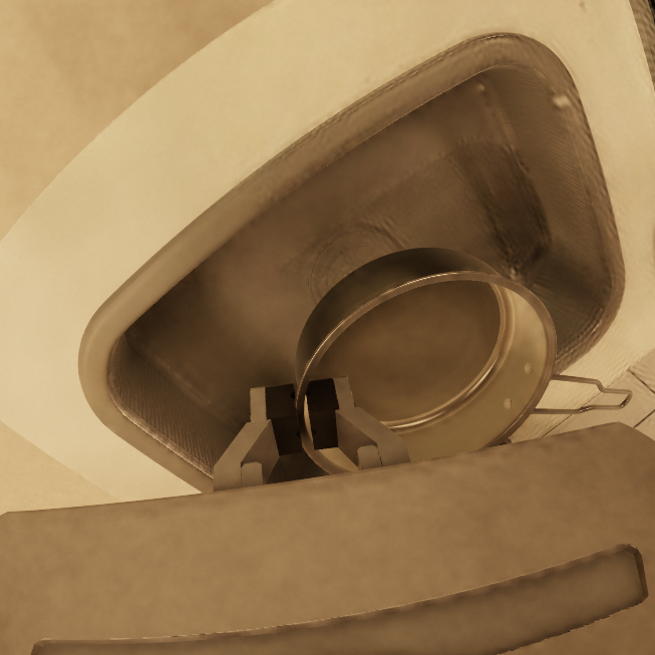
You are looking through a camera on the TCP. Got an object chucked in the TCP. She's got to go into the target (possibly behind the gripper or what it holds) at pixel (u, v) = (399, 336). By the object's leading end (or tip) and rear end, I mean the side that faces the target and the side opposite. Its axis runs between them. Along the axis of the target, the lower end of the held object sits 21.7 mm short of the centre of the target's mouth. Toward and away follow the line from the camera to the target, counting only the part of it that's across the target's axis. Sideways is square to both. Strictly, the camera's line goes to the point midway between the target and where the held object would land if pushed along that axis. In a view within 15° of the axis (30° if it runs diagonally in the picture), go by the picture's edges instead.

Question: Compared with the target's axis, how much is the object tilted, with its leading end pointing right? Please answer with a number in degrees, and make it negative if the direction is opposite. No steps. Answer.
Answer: 4.8
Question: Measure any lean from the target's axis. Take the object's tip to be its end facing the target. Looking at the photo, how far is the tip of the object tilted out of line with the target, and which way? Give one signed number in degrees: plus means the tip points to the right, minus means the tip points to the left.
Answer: 4.8°
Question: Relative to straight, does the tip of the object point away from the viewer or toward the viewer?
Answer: toward
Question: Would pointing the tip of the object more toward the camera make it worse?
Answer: Yes
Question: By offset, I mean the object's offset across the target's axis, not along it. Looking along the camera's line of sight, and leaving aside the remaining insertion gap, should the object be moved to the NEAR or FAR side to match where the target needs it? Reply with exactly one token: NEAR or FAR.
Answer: FAR
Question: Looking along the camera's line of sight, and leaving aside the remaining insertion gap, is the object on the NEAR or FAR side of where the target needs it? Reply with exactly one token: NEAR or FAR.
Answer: NEAR
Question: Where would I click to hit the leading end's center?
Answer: (407, 346)
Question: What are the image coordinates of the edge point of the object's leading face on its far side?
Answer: (449, 404)
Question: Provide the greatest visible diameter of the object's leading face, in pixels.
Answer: 218 px
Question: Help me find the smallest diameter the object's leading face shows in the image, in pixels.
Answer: 164 px
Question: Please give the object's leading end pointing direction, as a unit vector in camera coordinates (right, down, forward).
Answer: [-0.30, -0.65, 0.70]
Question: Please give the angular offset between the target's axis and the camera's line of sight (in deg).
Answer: 37.9 degrees
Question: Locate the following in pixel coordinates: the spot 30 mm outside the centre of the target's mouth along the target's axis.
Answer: (427, 375)
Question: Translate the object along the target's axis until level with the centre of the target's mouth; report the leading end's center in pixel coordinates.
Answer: (388, 320)
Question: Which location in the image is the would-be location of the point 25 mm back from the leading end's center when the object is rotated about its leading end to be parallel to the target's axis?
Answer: (434, 384)
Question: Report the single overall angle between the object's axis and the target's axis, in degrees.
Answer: 5.3 degrees
